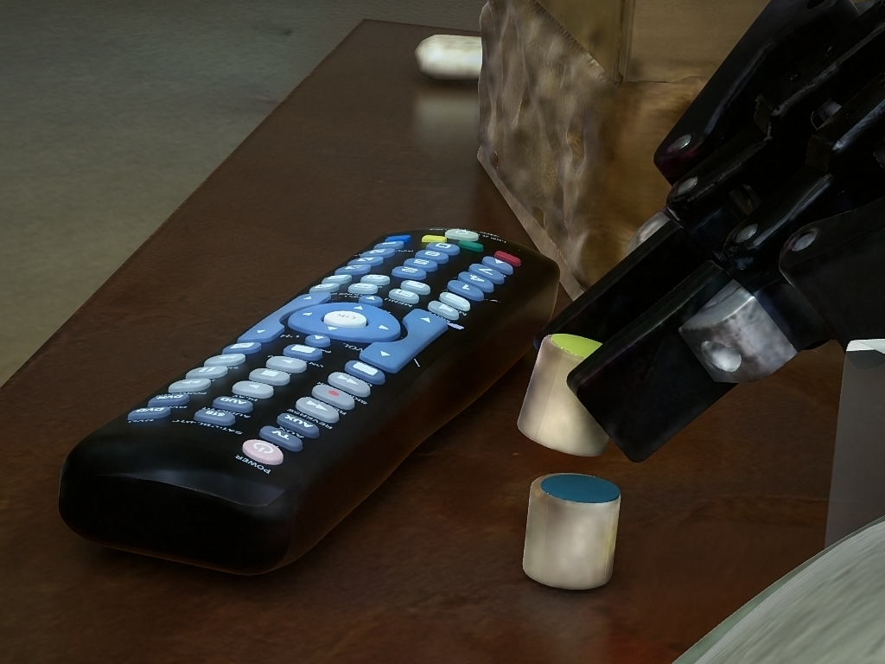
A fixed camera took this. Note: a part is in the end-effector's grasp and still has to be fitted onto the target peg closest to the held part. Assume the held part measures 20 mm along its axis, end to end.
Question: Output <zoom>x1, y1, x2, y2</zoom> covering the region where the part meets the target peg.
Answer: <zoom>440, 290, 690, 540</zoom>
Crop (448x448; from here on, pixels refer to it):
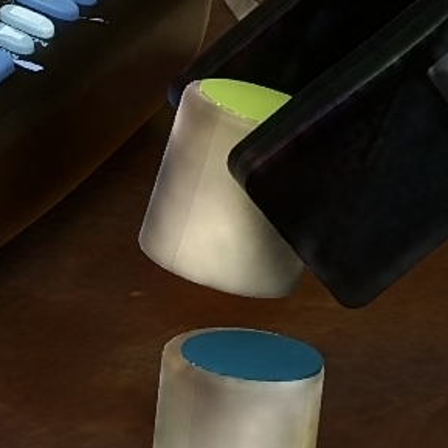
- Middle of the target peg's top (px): (244, 351)
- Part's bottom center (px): (216, 268)
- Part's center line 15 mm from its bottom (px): (255, 142)
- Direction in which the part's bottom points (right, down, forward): [-0.28, 0.93, 0.25]
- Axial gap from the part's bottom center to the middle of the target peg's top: 1.07 cm
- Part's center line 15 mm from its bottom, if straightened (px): (229, 139)

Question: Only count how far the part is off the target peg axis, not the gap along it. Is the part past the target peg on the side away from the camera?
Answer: No

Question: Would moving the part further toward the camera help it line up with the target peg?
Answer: No

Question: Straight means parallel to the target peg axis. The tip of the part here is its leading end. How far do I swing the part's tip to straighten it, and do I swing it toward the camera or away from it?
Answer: 3°, away from the camera
